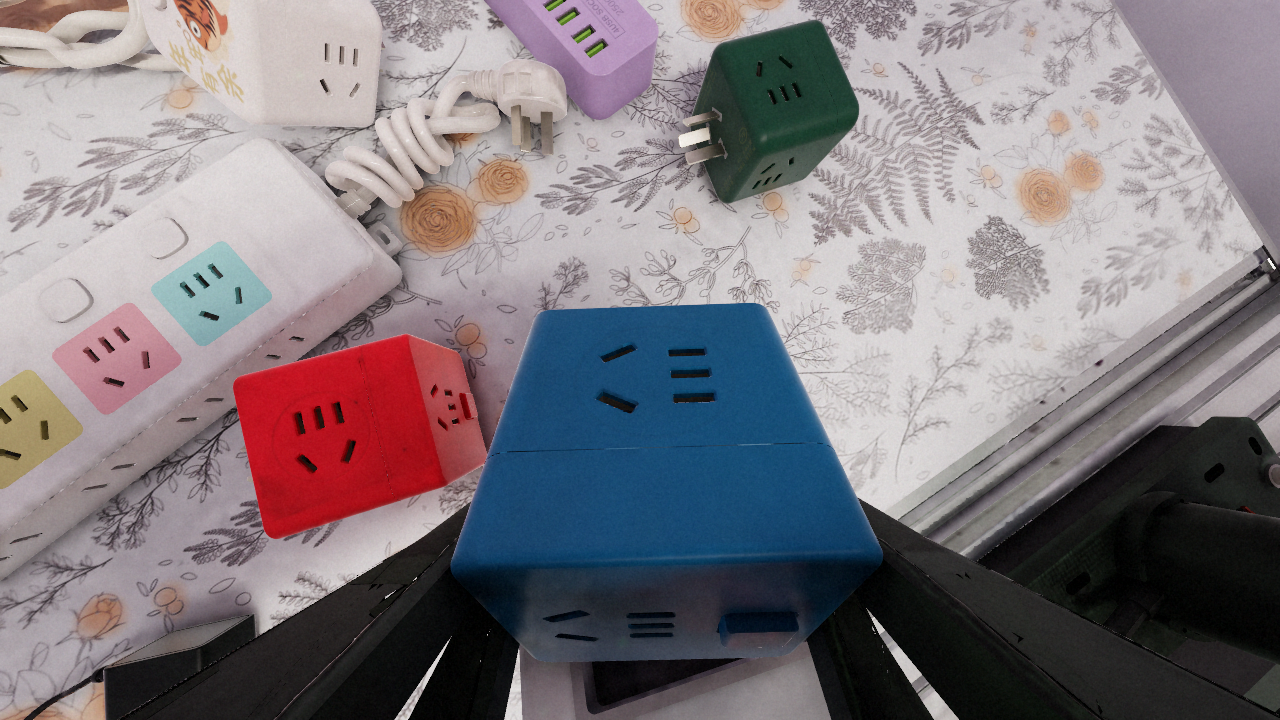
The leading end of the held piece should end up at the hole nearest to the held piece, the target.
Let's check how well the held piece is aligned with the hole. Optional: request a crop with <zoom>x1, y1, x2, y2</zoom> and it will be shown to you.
<zoom>430, 200, 950, 720</zoom>
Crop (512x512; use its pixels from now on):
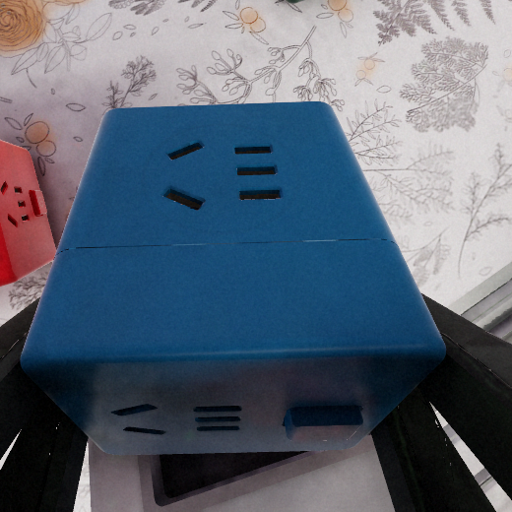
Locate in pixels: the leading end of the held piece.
(223, 328)
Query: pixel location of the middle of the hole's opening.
(239, 339)
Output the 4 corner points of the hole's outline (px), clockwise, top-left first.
(125, 271), (296, 226), (388, 428), (155, 509)
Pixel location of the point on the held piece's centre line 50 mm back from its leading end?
(222, 220)
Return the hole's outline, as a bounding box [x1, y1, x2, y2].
[125, 226, 388, 509]
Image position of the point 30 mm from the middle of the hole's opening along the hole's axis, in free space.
(243, 312)
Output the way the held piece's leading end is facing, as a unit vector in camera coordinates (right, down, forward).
[0.03, 0.75, 0.66]
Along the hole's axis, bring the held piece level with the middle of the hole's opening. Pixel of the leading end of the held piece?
(223, 336)
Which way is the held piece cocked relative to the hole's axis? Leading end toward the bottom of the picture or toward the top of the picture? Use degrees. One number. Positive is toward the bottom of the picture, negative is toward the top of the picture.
10.5
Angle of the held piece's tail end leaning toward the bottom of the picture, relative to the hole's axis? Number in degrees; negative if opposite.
-10.5
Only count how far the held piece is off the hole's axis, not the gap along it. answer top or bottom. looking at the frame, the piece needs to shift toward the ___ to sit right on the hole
bottom
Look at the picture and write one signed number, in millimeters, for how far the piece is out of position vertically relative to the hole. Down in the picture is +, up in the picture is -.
-1.0 mm
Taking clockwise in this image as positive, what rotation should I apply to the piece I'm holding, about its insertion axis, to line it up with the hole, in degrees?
-13.4°
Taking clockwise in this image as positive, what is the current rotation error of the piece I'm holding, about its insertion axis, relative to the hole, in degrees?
+13.4°
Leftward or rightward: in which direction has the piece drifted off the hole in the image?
Leftward
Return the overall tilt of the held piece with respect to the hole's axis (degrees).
10.5°
